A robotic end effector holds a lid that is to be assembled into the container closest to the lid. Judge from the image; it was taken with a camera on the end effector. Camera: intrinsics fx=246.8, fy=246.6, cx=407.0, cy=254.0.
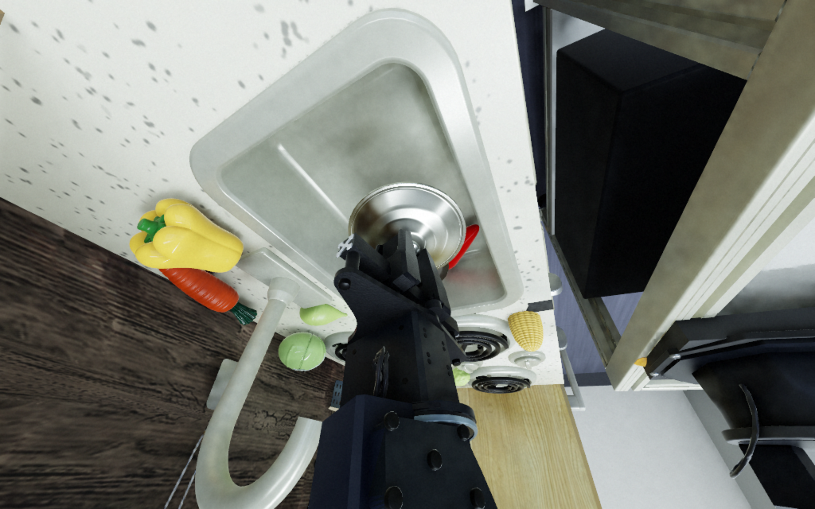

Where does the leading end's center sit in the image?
[407, 235]
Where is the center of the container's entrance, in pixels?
[390, 252]
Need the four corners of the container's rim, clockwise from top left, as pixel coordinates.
[203, 176], [411, 40], [510, 301], [383, 322]
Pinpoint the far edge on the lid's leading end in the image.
[401, 274]
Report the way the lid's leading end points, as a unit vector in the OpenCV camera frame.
[0.00, -0.68, 0.73]
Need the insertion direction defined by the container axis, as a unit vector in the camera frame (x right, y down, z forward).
[0.07, -0.76, 0.65]
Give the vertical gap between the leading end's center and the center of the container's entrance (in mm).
6.1 mm
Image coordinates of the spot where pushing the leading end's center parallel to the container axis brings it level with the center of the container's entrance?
[407, 230]
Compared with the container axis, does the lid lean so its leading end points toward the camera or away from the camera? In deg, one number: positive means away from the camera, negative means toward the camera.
7
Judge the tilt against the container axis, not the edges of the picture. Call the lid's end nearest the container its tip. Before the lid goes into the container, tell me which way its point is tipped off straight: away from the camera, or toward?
Away
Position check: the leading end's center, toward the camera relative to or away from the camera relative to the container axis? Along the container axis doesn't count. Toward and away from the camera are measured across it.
toward
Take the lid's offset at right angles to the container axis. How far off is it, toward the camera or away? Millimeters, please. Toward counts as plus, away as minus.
+29.7 mm
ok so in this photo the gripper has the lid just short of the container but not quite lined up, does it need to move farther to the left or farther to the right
farther to the left
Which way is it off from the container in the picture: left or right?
Right
